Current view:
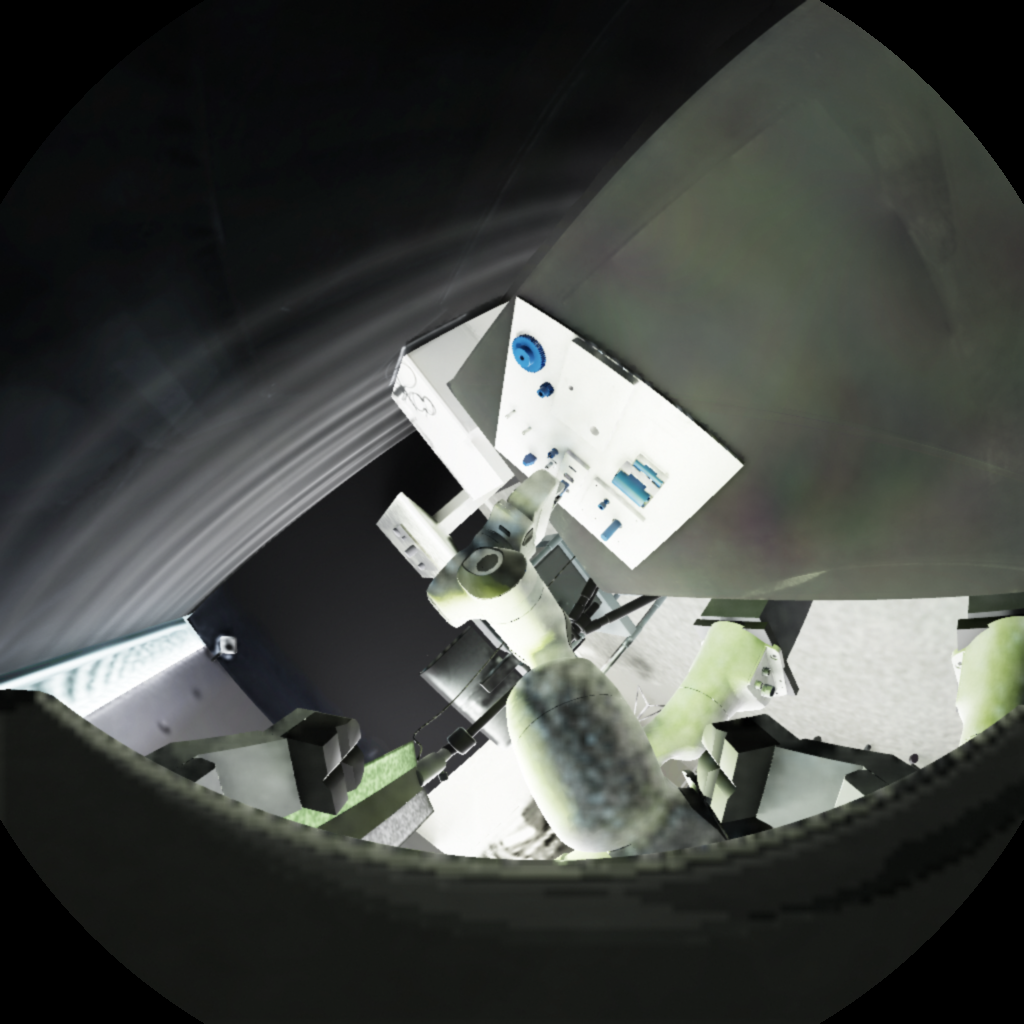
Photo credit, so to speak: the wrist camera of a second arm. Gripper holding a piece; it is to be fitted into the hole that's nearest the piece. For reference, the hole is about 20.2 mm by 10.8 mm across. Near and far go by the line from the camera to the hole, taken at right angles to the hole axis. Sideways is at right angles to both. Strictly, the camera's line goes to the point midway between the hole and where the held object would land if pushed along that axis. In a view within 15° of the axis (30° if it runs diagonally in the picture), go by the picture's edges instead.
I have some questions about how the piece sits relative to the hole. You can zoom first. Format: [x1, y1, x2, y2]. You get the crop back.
[520, 420, 620, 520]
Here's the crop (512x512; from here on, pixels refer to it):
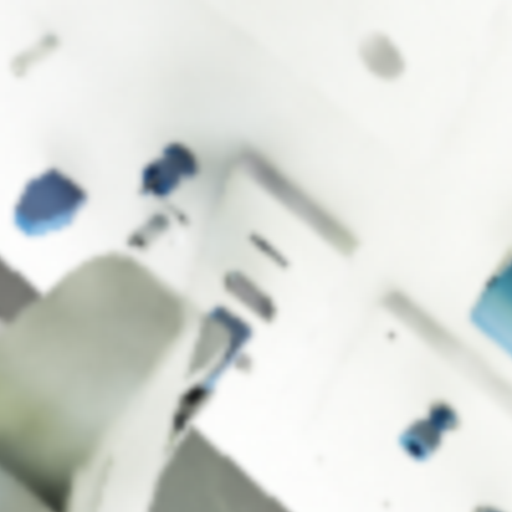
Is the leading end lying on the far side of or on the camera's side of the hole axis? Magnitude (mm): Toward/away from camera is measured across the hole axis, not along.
Unclear from this view: probably between 4.0 mm to the camera's side and 10.0 mm to the far side. A closer look or another angle would help.
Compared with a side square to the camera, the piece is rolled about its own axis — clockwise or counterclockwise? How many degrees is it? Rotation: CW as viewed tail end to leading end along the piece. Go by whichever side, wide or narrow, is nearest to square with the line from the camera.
Hard to tell from this view: somewhere between 23.0° clockwise and 26.0° counterclockwise. I'd look again from closer, or from another side.
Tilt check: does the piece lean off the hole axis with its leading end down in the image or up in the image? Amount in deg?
Can't tell exactly from this view: somewhere between 30.0° up and 1.0° down. I'd look again from closer, or from another side.
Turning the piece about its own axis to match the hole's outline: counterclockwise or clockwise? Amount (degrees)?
Unclear from this view: probably between 15.0° clockwise and 34.0° counterclockwise. I'd look again from closer, or from another side.
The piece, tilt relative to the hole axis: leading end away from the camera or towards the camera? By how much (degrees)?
Can't tell exactly from this view: somewhere between 19.0° towards and 12.0° away. A closer look or another angle would help.
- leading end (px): [234, 322]
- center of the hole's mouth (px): [251, 296]
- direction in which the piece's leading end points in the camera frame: [0.61, -0.67, 0.42]
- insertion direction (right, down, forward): [0.69, -0.61, 0.39]
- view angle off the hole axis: 57.8°
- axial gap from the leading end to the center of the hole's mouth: 12.3 mm
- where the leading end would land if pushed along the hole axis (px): [256, 301]
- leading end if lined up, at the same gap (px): [229, 316]
